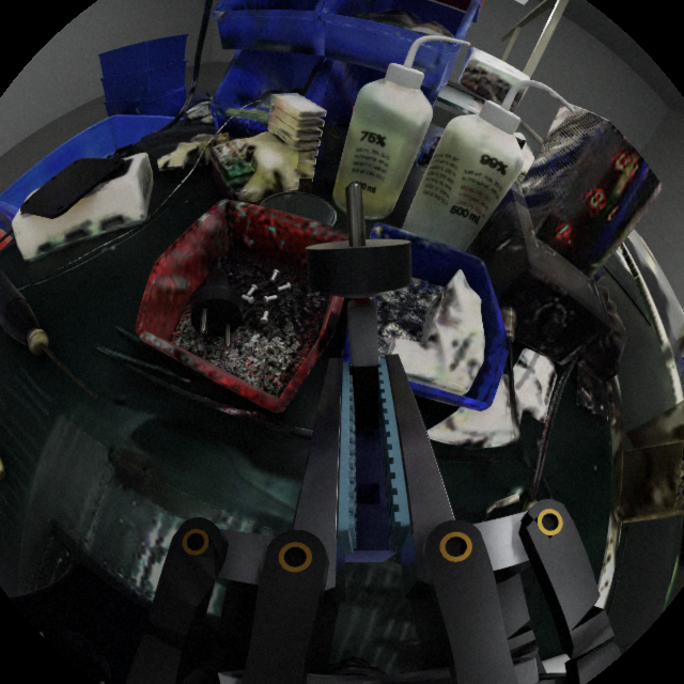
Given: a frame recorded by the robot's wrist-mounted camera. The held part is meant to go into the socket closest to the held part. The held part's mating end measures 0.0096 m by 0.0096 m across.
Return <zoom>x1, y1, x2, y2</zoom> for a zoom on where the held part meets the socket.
<zoom>310, 340, 440, 470</zoom>
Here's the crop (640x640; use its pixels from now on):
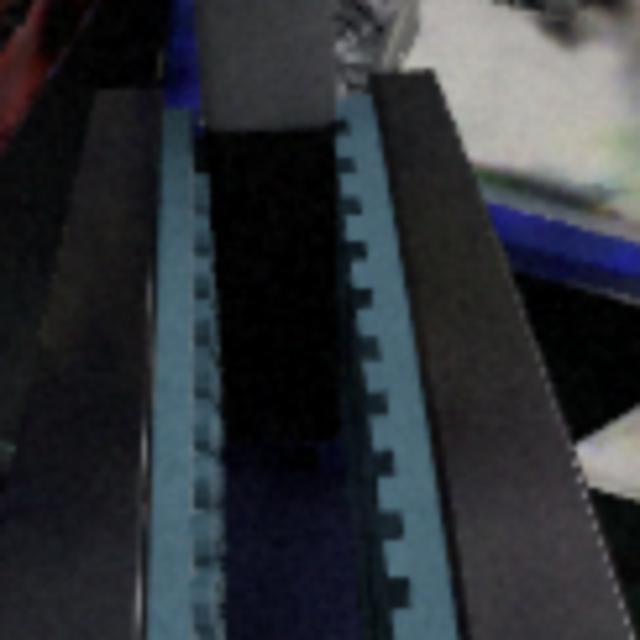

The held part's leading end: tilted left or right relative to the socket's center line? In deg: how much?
Right, 11.9 deg

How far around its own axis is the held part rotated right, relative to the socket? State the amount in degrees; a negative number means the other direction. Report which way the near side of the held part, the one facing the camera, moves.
-2.1

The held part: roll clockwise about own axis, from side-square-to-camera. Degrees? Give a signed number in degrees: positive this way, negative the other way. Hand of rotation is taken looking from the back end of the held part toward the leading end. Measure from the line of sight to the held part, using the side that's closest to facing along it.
0.9

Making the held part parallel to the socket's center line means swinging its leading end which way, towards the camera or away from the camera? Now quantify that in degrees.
Away, 13.0 deg

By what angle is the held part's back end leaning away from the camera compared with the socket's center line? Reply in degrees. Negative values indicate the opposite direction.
13.0

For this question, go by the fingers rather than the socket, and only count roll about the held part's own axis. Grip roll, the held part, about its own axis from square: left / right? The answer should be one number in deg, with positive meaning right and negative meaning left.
-1.8

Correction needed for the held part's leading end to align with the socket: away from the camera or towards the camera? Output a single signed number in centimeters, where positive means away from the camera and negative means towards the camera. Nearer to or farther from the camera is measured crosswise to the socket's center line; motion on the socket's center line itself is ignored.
0.22

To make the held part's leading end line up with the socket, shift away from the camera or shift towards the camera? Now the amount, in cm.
Away, 0.22 cm
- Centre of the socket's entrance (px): (278, 413)
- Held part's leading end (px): (281, 411)
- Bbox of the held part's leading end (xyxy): [220, 372, 343, 452]
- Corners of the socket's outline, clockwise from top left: (211, 356), (341, 363), (348, 472), (210, 466)
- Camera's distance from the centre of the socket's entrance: 12.0 cm
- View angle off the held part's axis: 49.9 deg
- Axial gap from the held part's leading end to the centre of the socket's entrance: 0.35 cm
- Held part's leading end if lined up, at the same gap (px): (284, 389)
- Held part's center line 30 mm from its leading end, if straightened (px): (343, 148)
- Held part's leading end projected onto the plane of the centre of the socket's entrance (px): (275, 435)
